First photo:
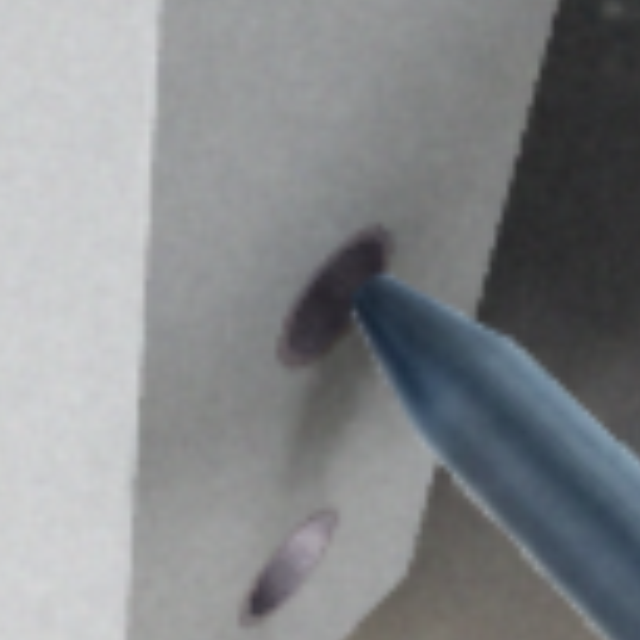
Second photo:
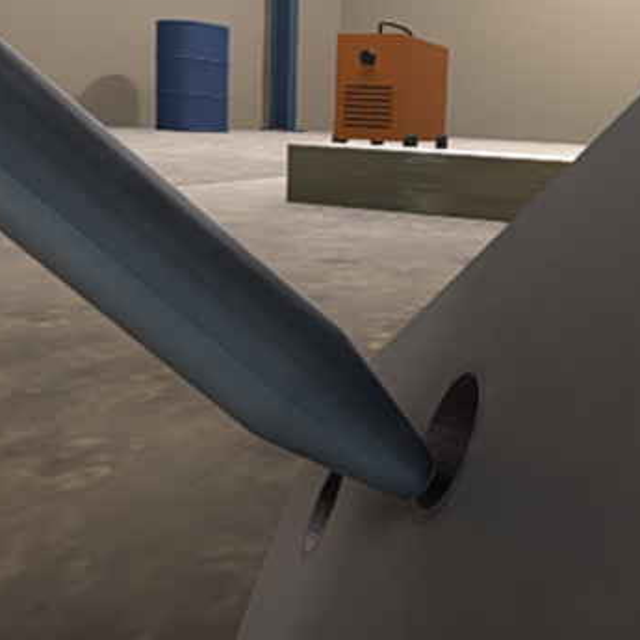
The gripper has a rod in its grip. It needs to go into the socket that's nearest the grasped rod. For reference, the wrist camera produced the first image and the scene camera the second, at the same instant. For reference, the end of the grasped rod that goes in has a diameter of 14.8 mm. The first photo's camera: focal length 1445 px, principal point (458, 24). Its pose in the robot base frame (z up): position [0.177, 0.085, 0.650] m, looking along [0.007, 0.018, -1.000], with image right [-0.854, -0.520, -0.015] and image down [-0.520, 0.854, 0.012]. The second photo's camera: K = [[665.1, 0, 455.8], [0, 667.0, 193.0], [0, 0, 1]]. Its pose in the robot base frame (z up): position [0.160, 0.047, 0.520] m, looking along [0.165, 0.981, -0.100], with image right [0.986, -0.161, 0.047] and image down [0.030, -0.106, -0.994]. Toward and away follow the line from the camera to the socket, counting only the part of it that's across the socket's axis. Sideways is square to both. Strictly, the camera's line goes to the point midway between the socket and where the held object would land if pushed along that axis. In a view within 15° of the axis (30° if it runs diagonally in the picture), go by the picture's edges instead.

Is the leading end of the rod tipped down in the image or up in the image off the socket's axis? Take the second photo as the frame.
down
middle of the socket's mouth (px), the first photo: (336, 298)
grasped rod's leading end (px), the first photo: (367, 291)
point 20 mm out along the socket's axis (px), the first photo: (470, 398)
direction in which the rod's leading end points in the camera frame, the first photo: [-0.61, -0.46, 0.64]
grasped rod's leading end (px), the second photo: (422, 481)
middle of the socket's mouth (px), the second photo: (445, 438)
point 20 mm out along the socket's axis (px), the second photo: (291, 375)
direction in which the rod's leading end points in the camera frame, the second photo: [0.74, 0.67, 0.13]
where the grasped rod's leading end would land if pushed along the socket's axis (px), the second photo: (428, 483)
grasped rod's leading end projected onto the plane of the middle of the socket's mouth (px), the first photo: (363, 287)

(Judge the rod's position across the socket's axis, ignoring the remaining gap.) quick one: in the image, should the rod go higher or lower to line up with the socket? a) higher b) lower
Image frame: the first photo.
b

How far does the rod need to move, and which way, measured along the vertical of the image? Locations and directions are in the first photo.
2.8 mm toward the bottom

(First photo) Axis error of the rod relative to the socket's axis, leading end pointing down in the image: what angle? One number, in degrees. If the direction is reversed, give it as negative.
-7

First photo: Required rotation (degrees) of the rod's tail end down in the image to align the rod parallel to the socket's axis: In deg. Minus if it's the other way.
-7
